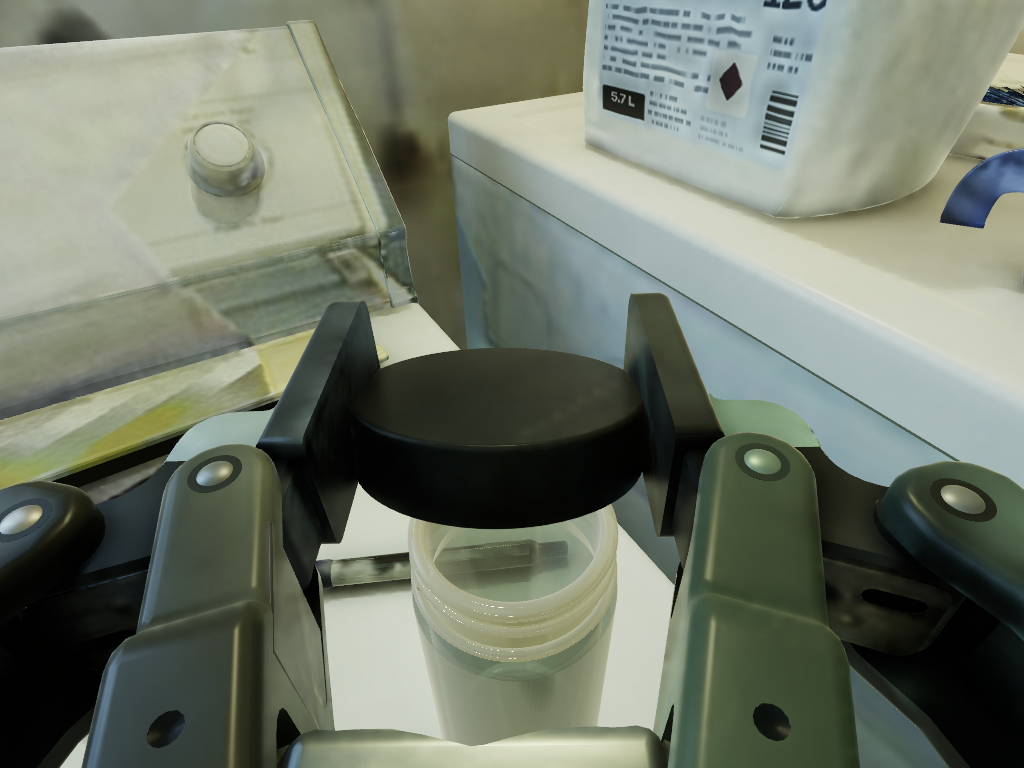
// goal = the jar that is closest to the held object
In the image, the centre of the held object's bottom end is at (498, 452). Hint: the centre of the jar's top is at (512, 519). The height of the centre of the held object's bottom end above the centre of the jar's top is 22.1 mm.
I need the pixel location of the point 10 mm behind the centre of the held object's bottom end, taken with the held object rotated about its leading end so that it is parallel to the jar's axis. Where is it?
(496, 410)

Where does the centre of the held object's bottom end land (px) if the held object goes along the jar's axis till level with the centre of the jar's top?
(503, 530)

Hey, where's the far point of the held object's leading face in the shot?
(496, 402)

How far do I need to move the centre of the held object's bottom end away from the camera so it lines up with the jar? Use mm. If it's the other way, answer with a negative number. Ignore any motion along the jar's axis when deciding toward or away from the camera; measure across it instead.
+2.6

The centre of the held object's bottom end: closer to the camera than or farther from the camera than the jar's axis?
Closer

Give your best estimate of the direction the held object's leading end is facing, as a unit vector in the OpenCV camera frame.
[0.01, 0.94, 0.33]

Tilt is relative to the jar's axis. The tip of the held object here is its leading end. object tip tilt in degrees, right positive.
-2

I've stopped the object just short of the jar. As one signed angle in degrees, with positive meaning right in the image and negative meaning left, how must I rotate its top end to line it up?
-2°

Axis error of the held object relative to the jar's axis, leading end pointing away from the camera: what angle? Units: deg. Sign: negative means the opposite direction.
-18

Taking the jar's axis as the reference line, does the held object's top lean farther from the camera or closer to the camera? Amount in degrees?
Farther, 18°

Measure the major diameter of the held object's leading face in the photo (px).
288 px

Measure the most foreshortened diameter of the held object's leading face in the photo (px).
127 px

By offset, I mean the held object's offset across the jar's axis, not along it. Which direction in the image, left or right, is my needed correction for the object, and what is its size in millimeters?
Right, 2.0 mm
